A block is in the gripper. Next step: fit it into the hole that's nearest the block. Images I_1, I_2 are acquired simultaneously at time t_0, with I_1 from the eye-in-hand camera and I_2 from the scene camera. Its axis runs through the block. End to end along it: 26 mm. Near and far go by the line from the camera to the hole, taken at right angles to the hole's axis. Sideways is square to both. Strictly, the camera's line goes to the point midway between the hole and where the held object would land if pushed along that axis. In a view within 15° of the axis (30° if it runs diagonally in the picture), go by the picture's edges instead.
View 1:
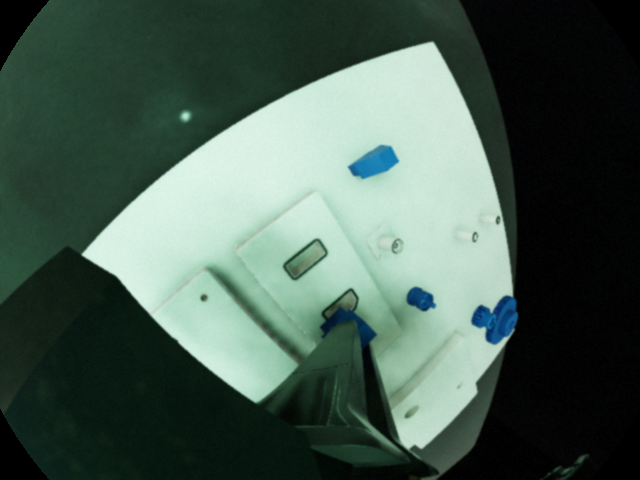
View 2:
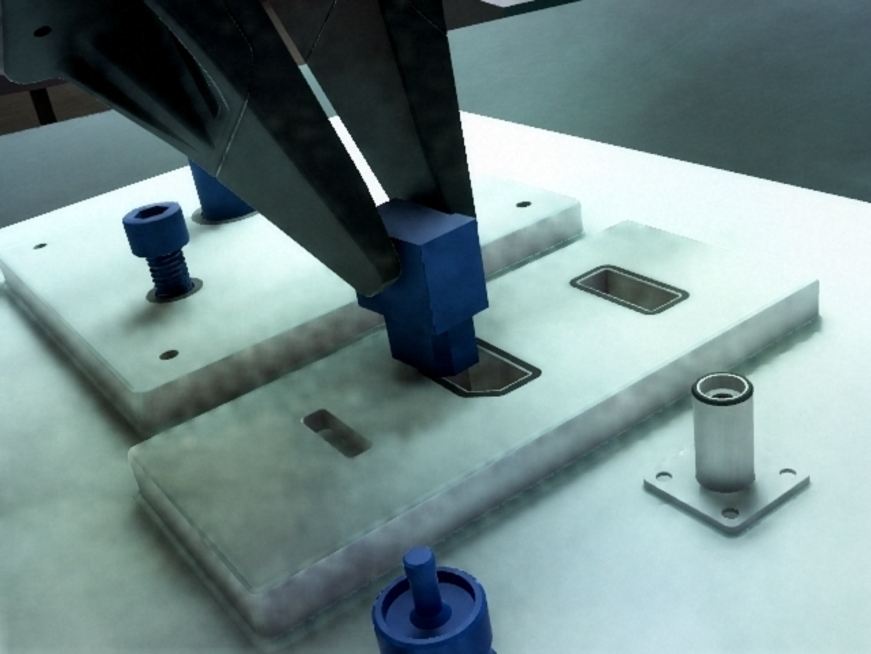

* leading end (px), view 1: [334, 320]
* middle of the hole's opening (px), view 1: [342, 308]
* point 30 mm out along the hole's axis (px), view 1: [370, 332]
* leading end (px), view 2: [431, 358]
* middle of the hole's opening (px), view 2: [472, 367]
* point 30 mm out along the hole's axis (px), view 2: [445, 204]
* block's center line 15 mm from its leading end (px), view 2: [417, 281]
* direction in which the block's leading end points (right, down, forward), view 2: [0.15, 0.88, 0.45]
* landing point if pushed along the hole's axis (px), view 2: [431, 359]
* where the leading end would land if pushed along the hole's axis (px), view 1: [333, 320]
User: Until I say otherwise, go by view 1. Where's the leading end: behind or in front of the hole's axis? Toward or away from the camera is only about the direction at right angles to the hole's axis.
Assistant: behind
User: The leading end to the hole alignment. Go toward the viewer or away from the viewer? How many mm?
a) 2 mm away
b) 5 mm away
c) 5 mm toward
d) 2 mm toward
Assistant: d
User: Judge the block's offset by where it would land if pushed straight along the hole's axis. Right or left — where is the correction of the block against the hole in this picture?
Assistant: Right
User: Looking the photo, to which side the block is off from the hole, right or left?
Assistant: Left
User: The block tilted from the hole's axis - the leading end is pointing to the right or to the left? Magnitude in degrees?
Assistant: right, 0.3°
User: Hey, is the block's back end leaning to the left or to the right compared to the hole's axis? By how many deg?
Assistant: left, 0.3°
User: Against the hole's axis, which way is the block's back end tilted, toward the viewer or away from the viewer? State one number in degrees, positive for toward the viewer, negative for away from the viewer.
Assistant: +0.4
